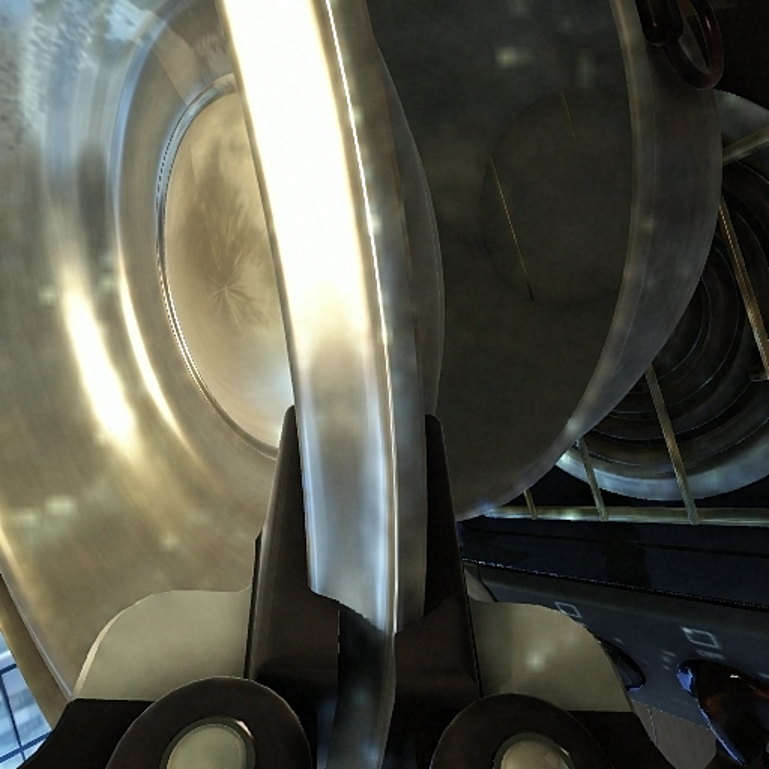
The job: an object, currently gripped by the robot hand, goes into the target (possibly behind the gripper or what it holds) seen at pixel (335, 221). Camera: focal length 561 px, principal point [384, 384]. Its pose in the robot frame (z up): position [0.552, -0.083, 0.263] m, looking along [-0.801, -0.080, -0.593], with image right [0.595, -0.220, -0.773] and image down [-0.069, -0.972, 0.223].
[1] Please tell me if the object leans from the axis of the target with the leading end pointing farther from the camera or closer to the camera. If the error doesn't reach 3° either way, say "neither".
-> Farther
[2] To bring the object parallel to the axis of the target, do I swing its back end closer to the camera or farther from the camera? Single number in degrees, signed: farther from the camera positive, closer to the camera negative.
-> +8
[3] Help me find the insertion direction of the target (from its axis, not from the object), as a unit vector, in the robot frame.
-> [0.00, 0.00, -1.00]
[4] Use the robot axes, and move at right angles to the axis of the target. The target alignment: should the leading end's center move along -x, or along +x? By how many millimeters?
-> +x, 12.1 mm
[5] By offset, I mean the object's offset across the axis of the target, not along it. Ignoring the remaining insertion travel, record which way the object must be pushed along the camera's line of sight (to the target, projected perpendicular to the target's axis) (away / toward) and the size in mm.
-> Toward, 9.0 mm
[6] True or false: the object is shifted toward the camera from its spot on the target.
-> False
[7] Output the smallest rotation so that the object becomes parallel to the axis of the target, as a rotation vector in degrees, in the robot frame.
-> [-2, -8, 0]
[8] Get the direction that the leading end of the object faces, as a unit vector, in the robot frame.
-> [-0.14, 0.03, -0.99]
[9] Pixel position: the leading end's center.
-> [256, 283]
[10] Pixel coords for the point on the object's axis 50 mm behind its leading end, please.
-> [83, 307]
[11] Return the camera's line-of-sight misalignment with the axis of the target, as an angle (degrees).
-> 56°
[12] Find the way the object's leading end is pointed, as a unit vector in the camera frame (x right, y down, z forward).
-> [0.67, -0.24, 0.70]
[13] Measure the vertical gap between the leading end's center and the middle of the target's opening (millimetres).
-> 25.1 mm
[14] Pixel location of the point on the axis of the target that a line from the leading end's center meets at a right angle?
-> [262, 226]
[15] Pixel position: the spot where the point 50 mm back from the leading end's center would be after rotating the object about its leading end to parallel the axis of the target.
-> [74, 306]
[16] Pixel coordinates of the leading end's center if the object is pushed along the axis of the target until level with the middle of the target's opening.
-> [325, 274]
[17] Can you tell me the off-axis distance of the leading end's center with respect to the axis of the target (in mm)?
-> 18.4 mm
